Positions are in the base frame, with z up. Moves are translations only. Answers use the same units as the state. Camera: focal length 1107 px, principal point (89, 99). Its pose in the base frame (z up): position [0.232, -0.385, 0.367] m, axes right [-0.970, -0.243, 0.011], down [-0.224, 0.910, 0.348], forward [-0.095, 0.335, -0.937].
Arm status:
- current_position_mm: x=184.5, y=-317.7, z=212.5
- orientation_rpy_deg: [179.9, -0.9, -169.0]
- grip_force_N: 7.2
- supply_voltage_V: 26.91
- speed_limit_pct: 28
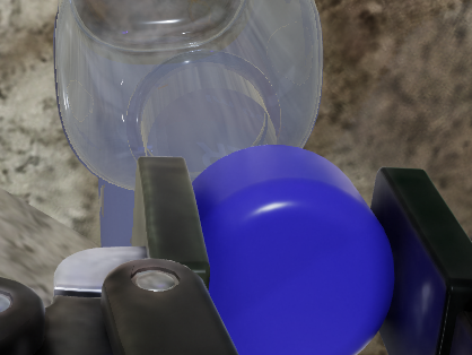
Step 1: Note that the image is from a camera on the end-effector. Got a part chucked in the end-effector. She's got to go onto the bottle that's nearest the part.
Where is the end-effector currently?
x=184.5, y=-317.7, z=212.5

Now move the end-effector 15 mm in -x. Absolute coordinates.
x=169.5, y=-317.7, z=212.5

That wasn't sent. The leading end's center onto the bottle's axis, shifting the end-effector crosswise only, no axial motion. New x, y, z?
x=187.8, y=-314.0, z=212.5
